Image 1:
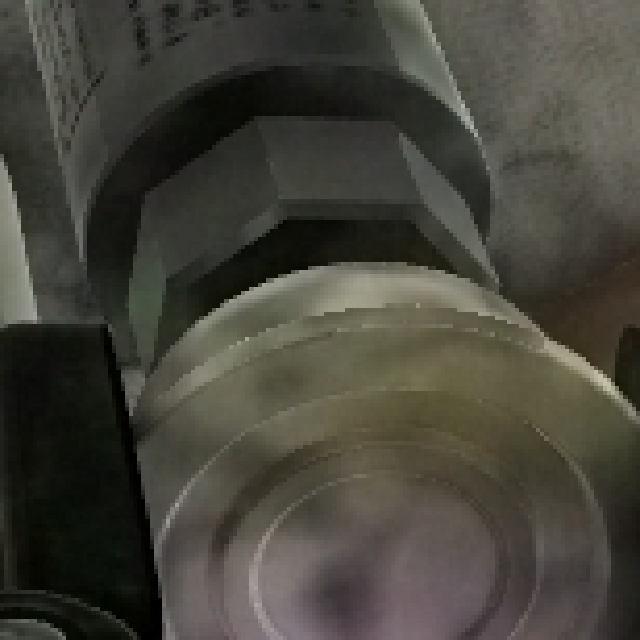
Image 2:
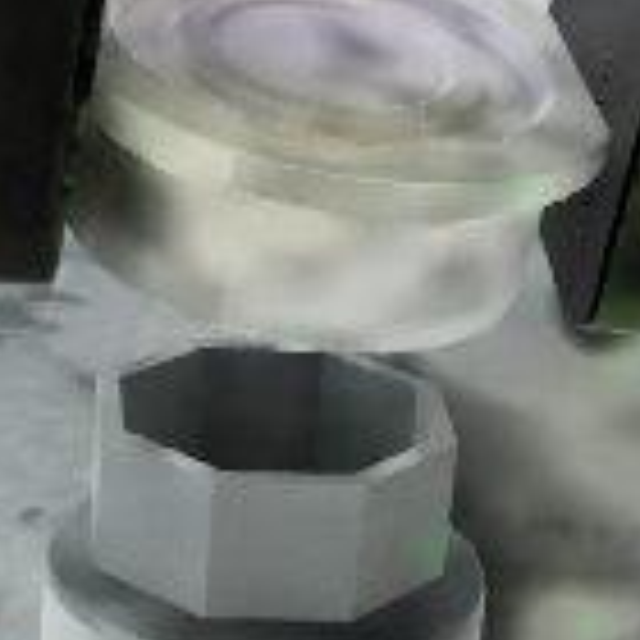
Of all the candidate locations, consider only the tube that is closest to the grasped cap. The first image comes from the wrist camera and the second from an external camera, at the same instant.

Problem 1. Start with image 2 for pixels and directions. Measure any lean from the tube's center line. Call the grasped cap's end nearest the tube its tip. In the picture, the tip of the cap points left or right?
left
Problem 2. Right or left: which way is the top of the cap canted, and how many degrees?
Right, 7 degrees
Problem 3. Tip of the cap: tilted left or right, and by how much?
Left by 7°
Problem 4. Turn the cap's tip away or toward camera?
toward
